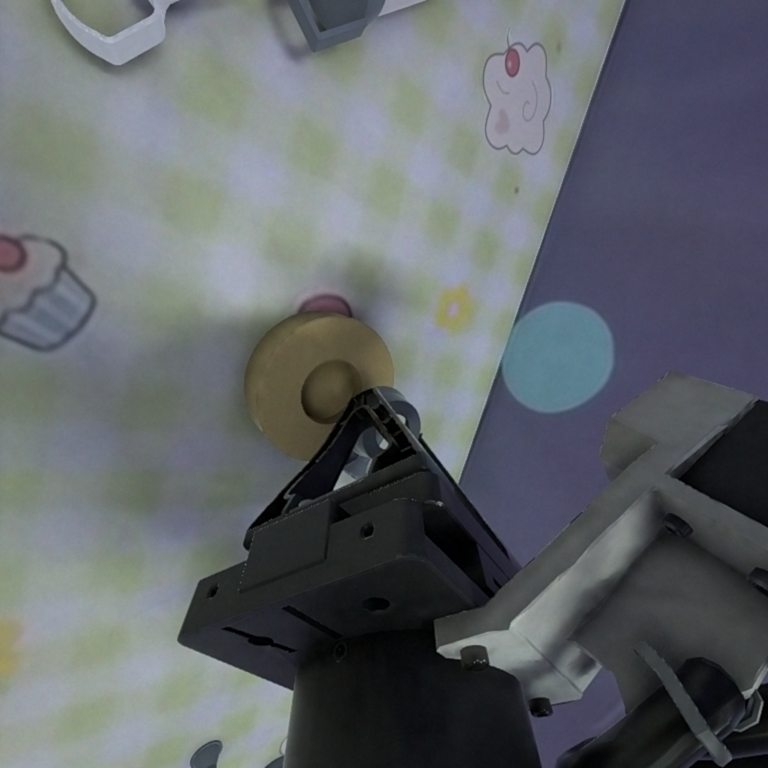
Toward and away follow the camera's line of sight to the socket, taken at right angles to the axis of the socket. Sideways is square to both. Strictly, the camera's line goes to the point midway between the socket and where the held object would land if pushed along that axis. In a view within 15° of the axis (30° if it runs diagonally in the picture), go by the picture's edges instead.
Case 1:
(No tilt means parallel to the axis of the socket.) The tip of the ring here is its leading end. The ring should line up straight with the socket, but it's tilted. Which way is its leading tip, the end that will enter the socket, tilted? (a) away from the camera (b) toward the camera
a

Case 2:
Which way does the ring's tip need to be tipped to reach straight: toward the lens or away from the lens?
Toward the lens, by 7°.

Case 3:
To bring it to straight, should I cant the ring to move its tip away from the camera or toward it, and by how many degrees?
Tip toward the camera, 7°

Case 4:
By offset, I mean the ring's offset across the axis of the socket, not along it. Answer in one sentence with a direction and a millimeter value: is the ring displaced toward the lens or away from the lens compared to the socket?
It is displaced 7.1 mm away from the lens.

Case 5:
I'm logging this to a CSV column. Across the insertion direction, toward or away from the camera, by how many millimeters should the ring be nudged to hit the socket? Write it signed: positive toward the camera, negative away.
7.1

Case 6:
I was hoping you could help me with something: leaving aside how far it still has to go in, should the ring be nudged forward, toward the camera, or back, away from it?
forward
